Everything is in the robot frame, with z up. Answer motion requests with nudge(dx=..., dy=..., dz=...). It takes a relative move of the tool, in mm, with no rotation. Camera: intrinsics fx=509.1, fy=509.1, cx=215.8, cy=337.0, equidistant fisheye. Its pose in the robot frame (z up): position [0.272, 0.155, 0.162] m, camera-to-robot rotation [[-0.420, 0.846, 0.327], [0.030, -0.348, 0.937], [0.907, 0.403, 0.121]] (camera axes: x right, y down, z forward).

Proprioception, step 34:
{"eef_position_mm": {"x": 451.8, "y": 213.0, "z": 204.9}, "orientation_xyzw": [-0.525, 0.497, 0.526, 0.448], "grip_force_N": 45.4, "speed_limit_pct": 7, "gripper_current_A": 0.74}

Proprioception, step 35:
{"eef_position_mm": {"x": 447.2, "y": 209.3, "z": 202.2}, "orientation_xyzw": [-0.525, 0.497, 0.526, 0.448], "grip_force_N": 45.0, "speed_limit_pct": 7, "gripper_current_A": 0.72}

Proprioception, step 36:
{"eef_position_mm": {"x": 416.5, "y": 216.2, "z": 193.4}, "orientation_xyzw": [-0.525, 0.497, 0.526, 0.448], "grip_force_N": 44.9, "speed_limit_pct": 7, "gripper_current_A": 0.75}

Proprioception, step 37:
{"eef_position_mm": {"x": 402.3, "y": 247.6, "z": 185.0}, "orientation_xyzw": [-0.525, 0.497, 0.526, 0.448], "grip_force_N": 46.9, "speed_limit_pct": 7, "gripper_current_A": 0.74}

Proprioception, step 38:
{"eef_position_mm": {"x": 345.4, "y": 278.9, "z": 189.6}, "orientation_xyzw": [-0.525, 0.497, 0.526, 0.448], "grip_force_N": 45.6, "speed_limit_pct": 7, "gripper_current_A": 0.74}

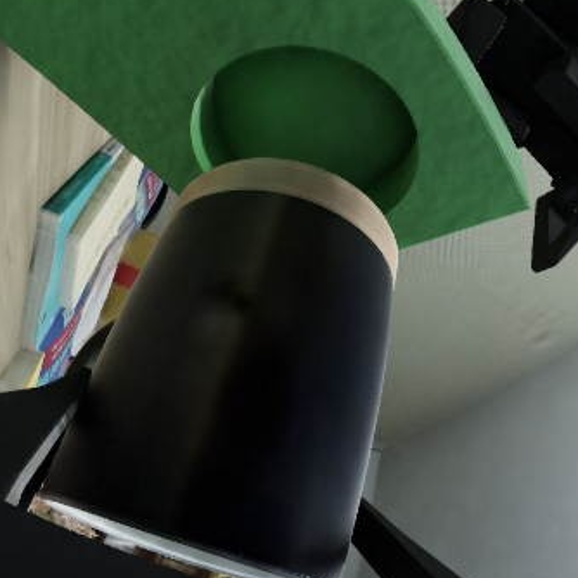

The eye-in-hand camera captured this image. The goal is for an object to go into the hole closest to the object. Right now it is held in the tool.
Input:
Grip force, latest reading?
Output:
45.6 N
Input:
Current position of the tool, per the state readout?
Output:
{"x": 345.4, "y": 278.9, "z": 189.6}
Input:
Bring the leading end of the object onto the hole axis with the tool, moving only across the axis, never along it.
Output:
nudge(dx=-13.4, dy=-11.6, dz=-7.5)
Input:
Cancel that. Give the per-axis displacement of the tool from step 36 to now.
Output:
{"x": -71.1, "y": 62.7, "z": -3.8}
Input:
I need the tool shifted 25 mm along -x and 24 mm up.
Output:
nudge(dx=-25.0, dy=0.0, dz=24.0)
